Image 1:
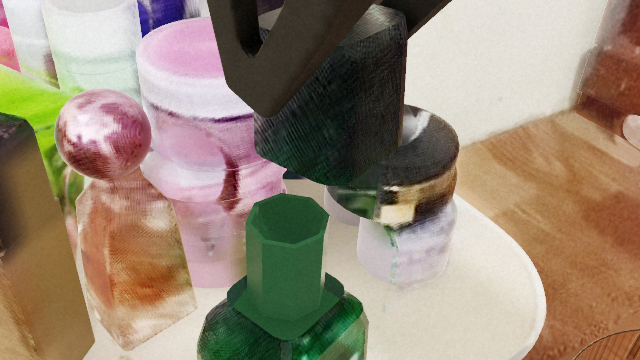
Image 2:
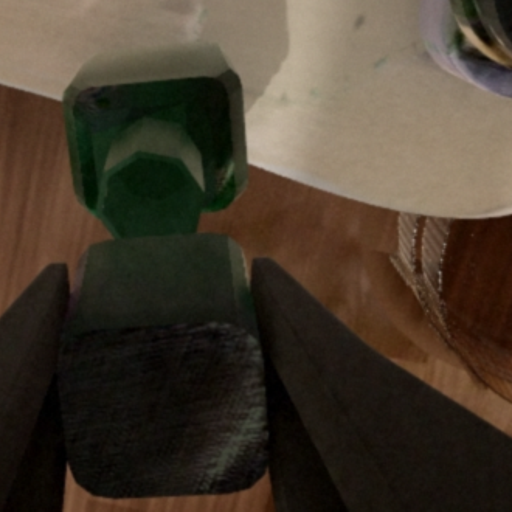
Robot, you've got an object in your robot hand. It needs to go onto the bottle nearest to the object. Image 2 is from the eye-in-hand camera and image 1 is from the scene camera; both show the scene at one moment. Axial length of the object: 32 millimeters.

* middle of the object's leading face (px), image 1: [328, 144]
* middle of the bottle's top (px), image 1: [288, 219]
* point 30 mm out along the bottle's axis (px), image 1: [290, 128]
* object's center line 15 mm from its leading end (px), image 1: [329, 88]
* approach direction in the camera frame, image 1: [-0.05, 0.80, 0.60]
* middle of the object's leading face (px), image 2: [164, 311]
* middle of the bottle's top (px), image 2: [149, 203]
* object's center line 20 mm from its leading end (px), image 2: [163, 368]
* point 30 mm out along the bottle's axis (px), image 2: [143, 264]
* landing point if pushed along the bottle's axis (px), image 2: [166, 246]
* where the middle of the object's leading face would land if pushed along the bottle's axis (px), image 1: [322, 230]
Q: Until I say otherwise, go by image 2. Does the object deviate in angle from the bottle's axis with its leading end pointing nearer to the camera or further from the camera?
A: further
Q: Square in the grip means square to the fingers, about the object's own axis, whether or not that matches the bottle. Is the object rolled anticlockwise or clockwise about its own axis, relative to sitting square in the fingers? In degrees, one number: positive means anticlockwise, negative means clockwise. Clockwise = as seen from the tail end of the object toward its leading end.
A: 3
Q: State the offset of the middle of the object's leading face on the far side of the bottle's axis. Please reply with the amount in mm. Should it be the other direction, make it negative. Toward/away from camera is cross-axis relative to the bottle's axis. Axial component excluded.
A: 10
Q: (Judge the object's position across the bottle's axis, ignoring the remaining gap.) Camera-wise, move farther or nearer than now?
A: Nearer
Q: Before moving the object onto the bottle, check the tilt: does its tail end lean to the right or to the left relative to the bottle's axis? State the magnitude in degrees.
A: 0 degrees
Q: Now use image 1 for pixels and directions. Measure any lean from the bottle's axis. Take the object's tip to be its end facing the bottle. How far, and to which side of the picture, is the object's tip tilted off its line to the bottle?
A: 3° to the right
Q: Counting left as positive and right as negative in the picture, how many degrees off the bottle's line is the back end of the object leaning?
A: 3°
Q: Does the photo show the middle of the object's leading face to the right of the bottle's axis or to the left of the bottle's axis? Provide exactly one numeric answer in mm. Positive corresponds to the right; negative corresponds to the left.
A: 10
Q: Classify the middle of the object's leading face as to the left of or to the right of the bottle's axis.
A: right
